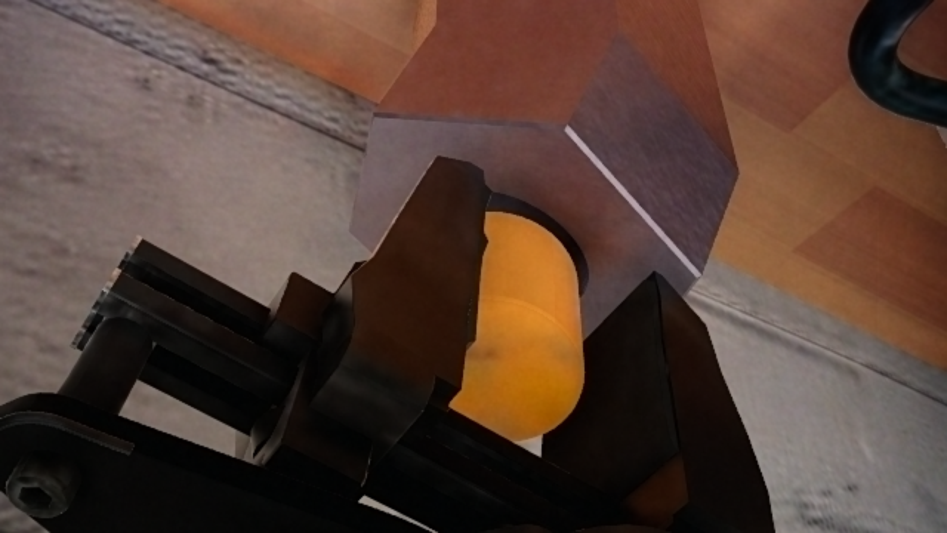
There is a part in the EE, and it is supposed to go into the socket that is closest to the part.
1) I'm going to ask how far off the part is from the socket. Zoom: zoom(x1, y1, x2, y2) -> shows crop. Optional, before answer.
zoom(360, 90, 680, 410)
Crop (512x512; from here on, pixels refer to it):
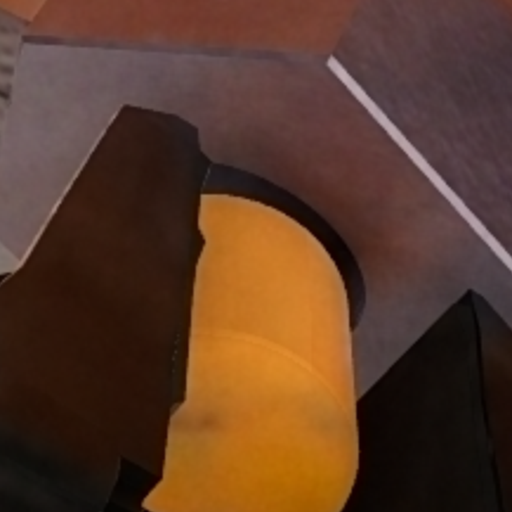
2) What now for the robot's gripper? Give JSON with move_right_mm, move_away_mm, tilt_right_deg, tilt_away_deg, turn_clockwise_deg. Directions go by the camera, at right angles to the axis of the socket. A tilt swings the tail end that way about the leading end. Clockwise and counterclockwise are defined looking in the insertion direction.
{"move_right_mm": 0.1, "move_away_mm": -0.4, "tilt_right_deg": -14, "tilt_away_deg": 24, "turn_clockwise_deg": 0}
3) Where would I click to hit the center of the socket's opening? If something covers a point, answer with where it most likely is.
(237,260)
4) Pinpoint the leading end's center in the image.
(212,305)
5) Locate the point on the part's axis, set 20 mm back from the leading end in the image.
(206,428)
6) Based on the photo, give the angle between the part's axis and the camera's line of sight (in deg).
34°
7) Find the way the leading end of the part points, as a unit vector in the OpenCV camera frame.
[0.04, -0.55, 0.84]
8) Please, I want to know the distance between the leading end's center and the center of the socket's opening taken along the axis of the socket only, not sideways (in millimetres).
6.1 mm
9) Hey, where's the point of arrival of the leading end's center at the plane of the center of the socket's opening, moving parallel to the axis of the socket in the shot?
(235,262)
